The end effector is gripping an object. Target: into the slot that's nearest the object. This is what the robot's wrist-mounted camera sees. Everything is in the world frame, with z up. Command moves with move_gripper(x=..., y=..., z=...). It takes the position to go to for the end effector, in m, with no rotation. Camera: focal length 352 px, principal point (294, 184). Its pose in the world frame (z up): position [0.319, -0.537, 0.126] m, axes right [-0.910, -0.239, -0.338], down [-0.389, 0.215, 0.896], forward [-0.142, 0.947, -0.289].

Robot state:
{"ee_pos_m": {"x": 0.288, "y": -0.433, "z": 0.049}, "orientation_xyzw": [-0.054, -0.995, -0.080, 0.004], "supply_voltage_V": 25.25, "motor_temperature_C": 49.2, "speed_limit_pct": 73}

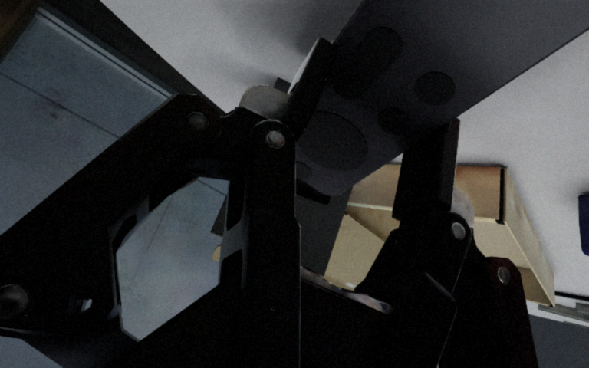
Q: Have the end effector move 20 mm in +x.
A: move_gripper(x=0.308, y=-0.433, z=0.049)
